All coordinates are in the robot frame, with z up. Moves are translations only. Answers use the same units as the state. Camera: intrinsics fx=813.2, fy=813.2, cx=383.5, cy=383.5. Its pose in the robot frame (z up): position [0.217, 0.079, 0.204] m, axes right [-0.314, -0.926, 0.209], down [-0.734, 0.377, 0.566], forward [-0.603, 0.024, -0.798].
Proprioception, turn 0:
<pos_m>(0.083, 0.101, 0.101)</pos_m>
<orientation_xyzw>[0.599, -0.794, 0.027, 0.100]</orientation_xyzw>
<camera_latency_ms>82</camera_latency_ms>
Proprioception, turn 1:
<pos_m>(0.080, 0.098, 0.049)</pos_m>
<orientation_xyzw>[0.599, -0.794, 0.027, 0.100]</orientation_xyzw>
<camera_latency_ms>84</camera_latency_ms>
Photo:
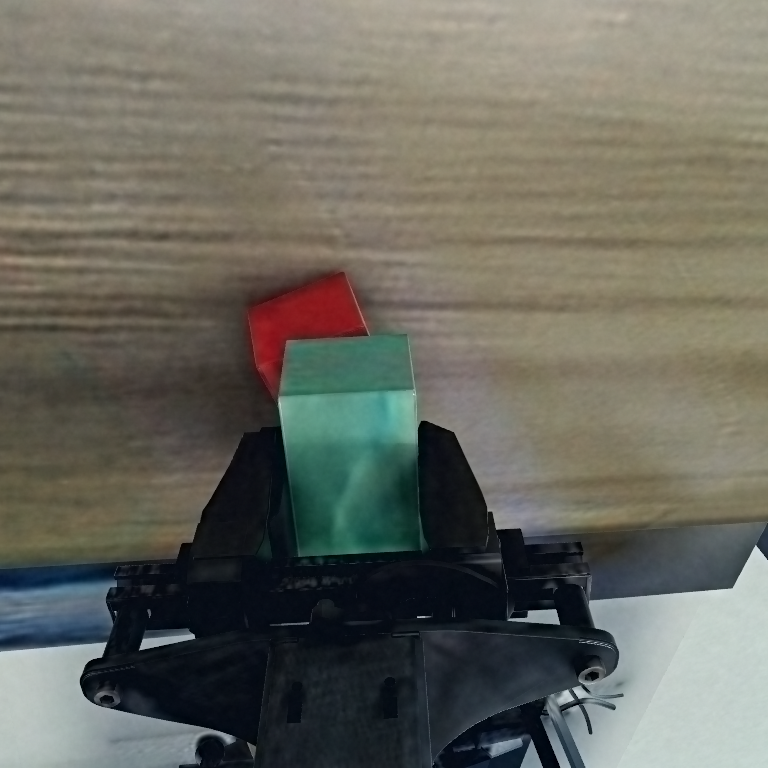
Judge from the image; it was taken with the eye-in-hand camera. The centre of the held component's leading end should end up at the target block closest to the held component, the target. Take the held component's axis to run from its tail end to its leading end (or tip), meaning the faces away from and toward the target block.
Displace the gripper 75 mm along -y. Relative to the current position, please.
(0.000, -0.075, 0.000)
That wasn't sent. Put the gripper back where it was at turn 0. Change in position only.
(0.003, 0.003, 0.052)
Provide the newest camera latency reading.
84 ms
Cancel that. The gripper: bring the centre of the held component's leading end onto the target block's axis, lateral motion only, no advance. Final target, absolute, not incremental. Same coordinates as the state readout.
(0.077, 0.099, 0.049)
